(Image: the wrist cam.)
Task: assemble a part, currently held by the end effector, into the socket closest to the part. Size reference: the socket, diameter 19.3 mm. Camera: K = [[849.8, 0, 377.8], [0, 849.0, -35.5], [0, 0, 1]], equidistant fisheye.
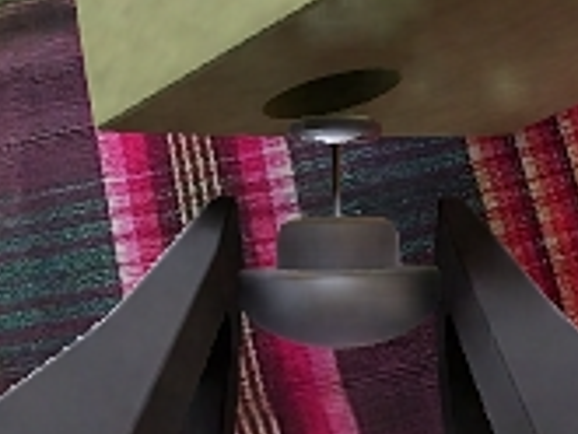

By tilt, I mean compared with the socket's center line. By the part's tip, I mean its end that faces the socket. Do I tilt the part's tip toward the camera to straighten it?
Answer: No.
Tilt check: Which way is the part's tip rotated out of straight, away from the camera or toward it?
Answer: The tip is rotated 5° toward the camera.
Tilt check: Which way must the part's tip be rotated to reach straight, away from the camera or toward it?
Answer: The tip must be rotated 5° away from the camera.
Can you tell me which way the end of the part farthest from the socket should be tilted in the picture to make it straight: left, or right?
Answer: Right
